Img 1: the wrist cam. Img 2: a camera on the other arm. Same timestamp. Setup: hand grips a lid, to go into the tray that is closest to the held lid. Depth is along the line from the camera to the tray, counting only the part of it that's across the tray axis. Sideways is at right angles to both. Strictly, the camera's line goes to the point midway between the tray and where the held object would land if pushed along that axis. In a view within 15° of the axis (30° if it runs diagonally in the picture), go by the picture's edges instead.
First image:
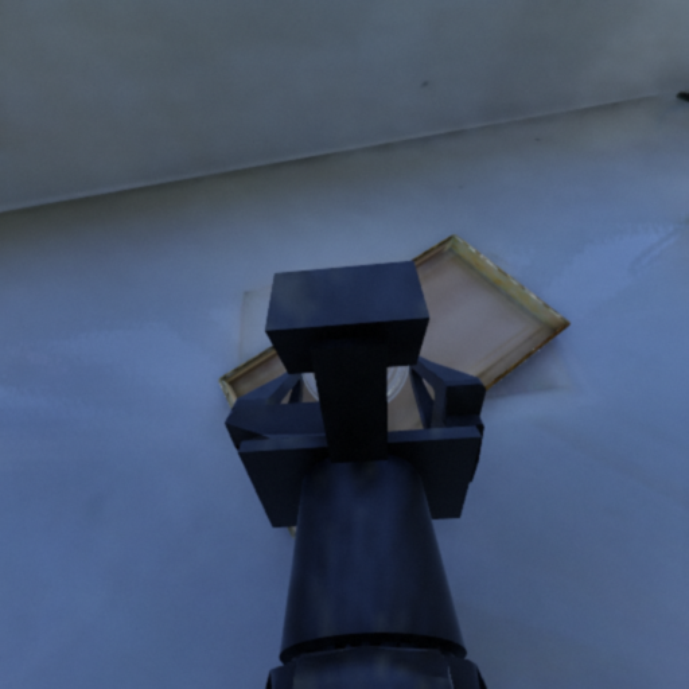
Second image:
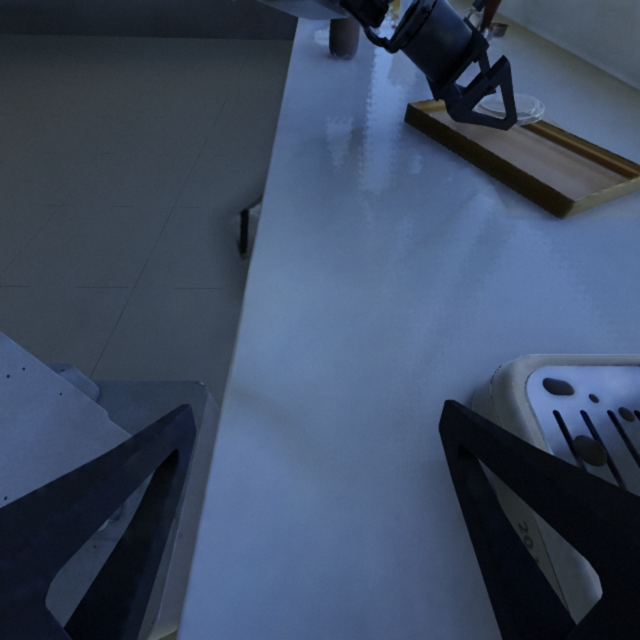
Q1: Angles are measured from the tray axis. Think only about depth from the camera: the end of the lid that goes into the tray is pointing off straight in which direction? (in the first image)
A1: Away from the camera
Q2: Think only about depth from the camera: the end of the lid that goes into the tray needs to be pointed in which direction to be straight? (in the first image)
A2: Toward the camera
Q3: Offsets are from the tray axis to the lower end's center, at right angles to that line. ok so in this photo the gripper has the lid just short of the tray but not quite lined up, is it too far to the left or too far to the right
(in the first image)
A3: too far to the left
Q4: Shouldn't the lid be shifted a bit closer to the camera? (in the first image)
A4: No
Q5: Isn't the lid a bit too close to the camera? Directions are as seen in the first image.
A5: Yes
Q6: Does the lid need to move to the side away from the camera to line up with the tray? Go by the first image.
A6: Yes
